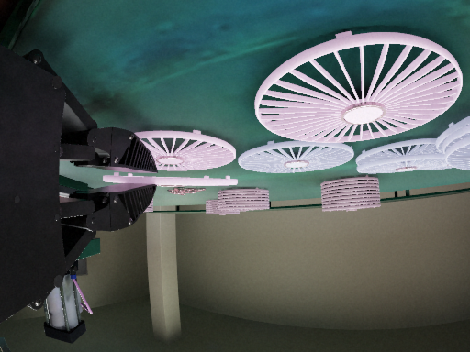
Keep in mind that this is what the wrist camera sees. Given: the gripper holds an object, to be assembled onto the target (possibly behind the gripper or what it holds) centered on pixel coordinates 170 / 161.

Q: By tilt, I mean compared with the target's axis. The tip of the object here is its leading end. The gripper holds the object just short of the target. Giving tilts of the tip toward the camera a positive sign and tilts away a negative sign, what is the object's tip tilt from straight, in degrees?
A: +10°
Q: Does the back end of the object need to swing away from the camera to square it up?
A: No
